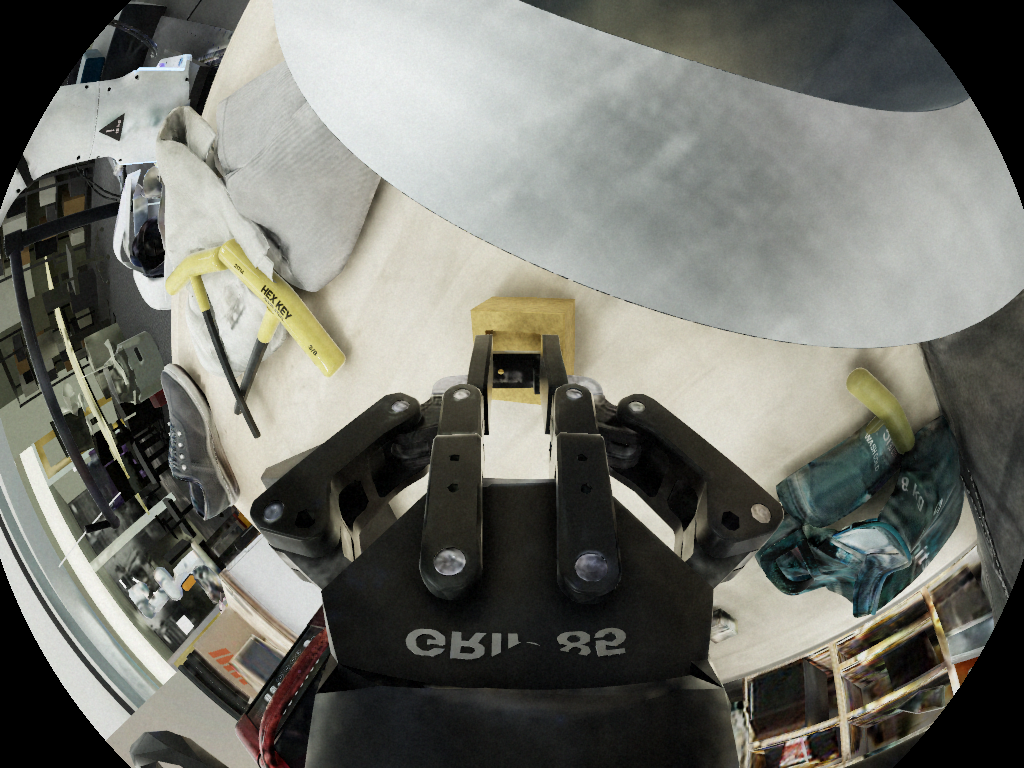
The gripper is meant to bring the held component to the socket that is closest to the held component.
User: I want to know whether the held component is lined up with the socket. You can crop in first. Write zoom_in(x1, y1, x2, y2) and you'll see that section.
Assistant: zoom_in(450, 300, 590, 440)
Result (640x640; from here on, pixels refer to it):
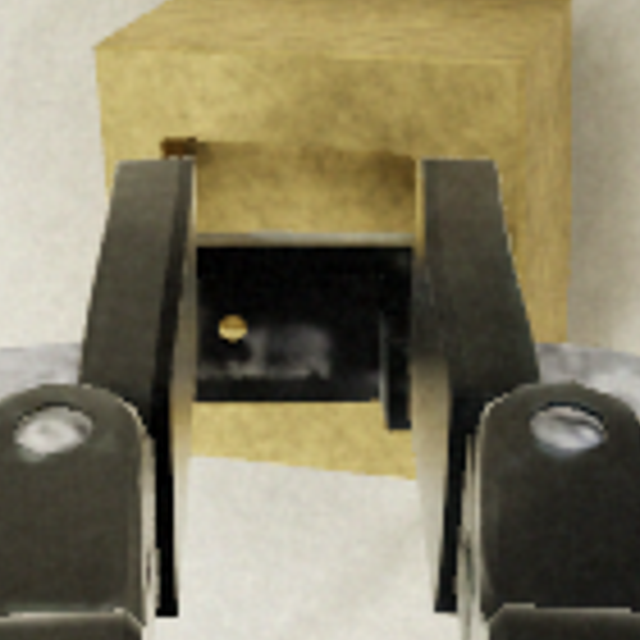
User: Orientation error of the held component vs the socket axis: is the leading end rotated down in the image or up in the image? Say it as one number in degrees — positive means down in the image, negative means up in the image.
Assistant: 3.0
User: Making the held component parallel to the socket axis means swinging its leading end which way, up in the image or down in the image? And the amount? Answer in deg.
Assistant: up, 3.0°
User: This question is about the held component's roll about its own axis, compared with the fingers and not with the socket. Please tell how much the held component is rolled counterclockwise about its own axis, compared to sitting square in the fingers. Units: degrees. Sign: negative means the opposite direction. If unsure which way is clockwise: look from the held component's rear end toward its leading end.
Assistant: 1.6
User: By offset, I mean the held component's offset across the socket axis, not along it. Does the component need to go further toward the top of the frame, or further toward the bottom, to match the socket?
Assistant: Further toward the top
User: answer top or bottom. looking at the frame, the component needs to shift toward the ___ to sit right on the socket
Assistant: top
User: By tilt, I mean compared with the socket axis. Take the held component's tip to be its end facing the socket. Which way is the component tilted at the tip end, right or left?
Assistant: Left
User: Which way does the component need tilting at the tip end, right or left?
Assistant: Right
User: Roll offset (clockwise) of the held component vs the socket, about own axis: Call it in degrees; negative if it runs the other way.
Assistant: 1.5
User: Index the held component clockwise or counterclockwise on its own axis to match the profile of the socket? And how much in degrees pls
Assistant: counterclockwise, 1.5°
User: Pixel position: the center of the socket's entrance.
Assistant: [290, 241]
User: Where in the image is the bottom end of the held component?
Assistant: [300, 315]
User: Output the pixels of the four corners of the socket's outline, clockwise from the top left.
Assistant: [160, 137], [416, 151], [420, 347], [174, 325]
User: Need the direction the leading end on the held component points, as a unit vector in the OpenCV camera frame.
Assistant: [-0.01, -0.40, 0.92]
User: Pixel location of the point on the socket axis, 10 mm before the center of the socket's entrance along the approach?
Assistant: [257, 278]
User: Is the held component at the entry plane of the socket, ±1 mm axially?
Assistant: no
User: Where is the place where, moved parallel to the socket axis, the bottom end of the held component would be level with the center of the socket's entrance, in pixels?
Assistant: [338, 267]
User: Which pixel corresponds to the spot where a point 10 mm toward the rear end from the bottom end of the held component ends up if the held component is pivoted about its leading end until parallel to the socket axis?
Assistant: [266, 359]
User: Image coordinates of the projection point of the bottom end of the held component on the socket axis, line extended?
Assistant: [249, 287]
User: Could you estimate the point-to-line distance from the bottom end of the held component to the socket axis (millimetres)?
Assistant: 5.5 mm
